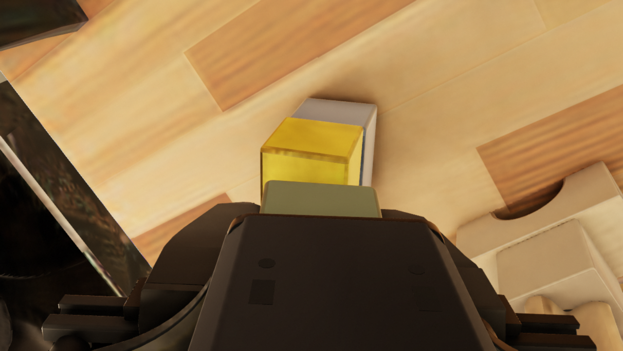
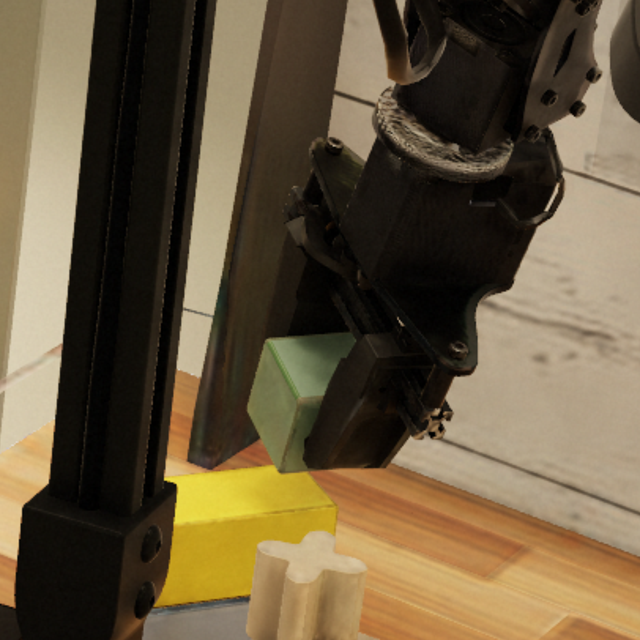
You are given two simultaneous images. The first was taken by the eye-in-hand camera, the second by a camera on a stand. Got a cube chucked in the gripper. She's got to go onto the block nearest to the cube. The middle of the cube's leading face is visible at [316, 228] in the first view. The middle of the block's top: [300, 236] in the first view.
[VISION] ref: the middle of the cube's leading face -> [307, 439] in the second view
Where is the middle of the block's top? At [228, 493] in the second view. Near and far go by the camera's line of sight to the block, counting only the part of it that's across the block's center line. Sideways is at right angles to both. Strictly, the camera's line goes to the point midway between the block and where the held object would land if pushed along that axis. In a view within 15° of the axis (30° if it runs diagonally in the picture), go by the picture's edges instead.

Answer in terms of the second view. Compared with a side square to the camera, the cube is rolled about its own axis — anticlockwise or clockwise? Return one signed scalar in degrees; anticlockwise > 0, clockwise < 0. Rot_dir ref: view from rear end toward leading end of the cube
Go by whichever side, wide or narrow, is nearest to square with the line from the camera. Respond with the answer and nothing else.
31.3

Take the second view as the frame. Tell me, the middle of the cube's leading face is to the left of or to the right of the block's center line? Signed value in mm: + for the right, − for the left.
21

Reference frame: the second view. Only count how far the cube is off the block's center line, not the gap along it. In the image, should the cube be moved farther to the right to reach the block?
No

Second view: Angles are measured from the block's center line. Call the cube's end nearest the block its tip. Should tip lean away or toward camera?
toward

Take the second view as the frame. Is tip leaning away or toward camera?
away

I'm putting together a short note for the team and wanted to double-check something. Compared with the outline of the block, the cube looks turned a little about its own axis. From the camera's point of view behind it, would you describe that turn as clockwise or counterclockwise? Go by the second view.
Clockwise

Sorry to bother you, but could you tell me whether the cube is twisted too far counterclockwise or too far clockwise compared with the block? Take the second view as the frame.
Clockwise

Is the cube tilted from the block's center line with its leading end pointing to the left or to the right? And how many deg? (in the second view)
left, 6.3 degrees
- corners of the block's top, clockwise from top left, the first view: [257, 147], [349, 159], [338, 316], [260, 301]
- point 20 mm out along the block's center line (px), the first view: [282, 272]
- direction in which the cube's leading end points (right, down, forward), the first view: [0.01, -0.46, 0.89]
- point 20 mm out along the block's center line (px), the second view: [235, 433]
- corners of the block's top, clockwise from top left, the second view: [115, 481], [299, 459], [340, 505], [154, 528]
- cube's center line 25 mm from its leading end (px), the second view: [325, 375]
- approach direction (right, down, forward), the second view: [-0.09, 0.88, 0.46]
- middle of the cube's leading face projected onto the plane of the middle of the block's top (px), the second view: [298, 502]
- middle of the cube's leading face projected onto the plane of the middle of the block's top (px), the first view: [333, 192]
